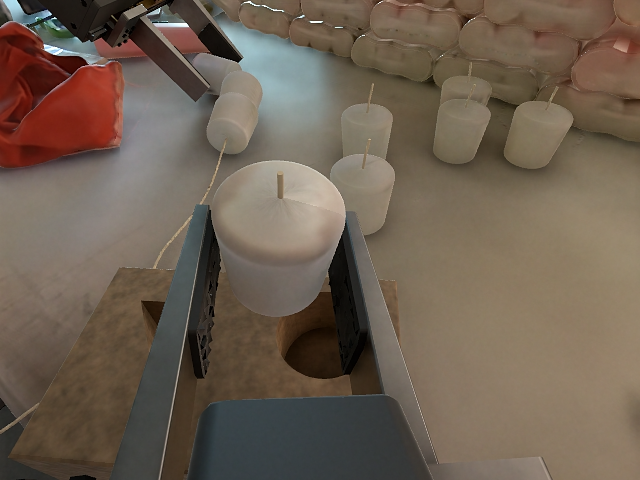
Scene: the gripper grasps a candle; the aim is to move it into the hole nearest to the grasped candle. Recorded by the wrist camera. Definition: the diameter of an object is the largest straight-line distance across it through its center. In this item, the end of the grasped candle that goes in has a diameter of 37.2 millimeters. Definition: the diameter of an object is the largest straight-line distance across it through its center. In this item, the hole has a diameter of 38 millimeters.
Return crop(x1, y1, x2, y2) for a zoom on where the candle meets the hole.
crop(100, 70, 420, 390)
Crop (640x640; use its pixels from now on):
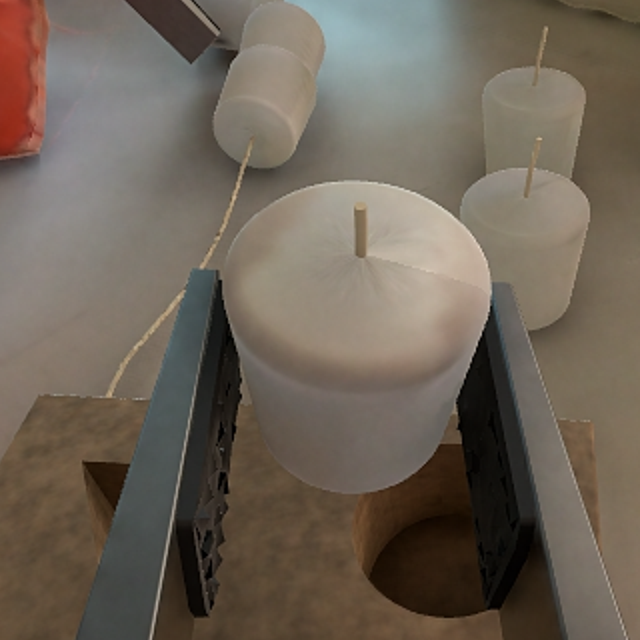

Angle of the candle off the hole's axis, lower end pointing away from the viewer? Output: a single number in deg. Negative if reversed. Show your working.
Lower end at [353, 412]
50 mm back along its center line: [363, 209]
If it were straight, that would be at [311, 180]
The difference has a component of 29.1 px toward the viewer
At about 4.44 px/mm, that's 29.1 / 4.44 = 6.6 mm
Its rear end leans asin(6.6 / 50) = 8° that way, so its lower end points away from the viewer
So: +8

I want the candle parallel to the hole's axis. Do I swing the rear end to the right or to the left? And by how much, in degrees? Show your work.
Lower end at [353, 412]
50 mm back along its center line: [363, 209]
If it were straight, that would be at [311, 180]
The difference has a component of 49.6 px to the right
At about 7.67 px/mm, that's 49.6 / 7.67 = 6.5 mm
Its rear end leans asin(6.5 / 50) = 7° that way, so its lower end points to the left
So: 7° left

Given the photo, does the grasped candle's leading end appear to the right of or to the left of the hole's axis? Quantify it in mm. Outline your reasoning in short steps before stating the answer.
Lower end at [353, 412], hole at [448, 522]
Gap along the axis ≈ 24.1 mm
Pushed straight in, it lands at [367, 485]
Its miss has a component of 76.9 px to the left
Scale that way ≈ 4.99 px/mm
Offset = 76.9 / 4.99 = 15.4 mm
So: 15.4 mm left

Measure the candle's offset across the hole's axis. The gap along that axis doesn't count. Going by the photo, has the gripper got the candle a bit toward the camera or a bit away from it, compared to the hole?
A bit away from the camera, 11.1 mm.

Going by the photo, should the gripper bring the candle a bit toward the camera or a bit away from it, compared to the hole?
A bit toward the camera, 11.1 mm.
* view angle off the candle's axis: 31°
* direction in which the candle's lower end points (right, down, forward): [-0.12, 0.60, 0.79]
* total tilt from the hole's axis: 11°
